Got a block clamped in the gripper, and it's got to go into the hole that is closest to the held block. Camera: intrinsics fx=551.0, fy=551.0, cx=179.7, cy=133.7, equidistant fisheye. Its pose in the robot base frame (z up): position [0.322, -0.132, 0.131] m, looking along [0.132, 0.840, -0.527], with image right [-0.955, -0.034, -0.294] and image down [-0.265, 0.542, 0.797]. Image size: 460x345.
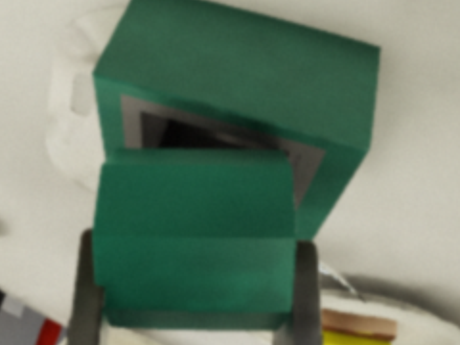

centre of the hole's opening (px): x=213, y=172
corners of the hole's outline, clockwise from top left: x=140, y=110, x=302, y=155, x=272, y=222, x=143, y=185
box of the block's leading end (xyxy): [113, 144, 284, 185]
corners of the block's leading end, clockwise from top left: x=113, y=144, x=284, y=145, x=276, y=185, x=125, y=184
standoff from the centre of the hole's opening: 5.8 mm
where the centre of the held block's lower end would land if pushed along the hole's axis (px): x=206, y=147
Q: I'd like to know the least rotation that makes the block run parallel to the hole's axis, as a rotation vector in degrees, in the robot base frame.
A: [-1, 14, 0]
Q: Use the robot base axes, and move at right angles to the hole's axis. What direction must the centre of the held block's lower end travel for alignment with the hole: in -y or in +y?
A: +y
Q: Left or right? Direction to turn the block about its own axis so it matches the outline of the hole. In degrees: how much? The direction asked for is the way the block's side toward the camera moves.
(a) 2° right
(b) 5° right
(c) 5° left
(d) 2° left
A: b
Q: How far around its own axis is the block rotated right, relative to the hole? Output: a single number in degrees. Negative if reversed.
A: -5
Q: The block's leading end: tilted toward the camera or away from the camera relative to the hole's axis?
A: away
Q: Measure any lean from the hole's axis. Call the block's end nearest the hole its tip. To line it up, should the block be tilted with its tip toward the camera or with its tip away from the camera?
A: Tilt it 3° with its tip toward the camera.
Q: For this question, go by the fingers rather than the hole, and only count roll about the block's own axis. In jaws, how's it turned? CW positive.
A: -7°
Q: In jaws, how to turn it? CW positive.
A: +7°
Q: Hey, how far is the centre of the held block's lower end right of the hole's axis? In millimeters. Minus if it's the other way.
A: -3.8
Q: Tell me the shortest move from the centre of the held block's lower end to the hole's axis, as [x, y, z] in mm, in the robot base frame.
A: [-2.9, 11.6, 0.0]
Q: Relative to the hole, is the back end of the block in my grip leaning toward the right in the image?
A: Yes
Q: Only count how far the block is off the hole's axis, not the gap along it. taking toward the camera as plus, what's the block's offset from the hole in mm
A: +11.3 mm
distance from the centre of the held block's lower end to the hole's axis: 11.9 mm
